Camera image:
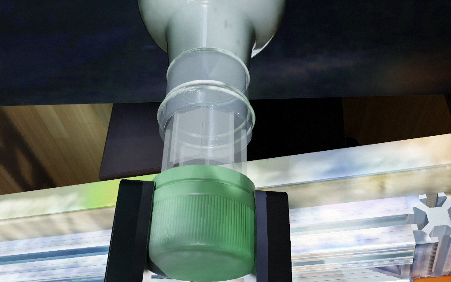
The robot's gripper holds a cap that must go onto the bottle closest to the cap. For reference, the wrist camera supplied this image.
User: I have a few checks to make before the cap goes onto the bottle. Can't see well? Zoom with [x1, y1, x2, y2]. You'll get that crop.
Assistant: [110, 102, 290, 282]
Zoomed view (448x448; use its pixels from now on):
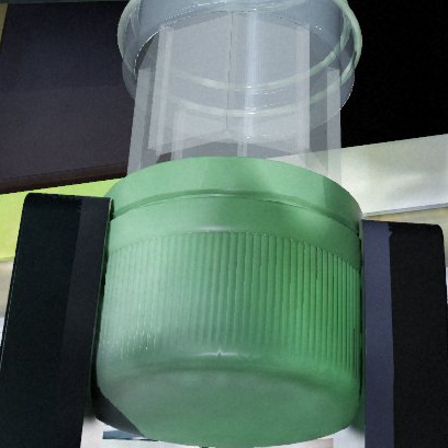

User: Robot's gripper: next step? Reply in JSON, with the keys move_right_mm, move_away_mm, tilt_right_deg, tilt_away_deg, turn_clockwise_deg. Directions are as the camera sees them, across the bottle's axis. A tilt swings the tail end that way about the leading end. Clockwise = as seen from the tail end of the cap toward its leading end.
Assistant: {"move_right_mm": 0.0, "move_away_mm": -0.2, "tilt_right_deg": 0, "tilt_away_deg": -4, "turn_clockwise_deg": 0}
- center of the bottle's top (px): (233, 191)
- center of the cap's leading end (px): (231, 218)
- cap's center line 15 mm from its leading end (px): (225, 371)
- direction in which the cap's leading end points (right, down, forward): [0.01, -0.85, 0.53]
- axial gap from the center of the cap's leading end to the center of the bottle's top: 3.0 mm
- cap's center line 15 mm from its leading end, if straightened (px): (224, 366)
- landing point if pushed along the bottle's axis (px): (233, 192)
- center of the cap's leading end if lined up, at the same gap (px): (231, 217)
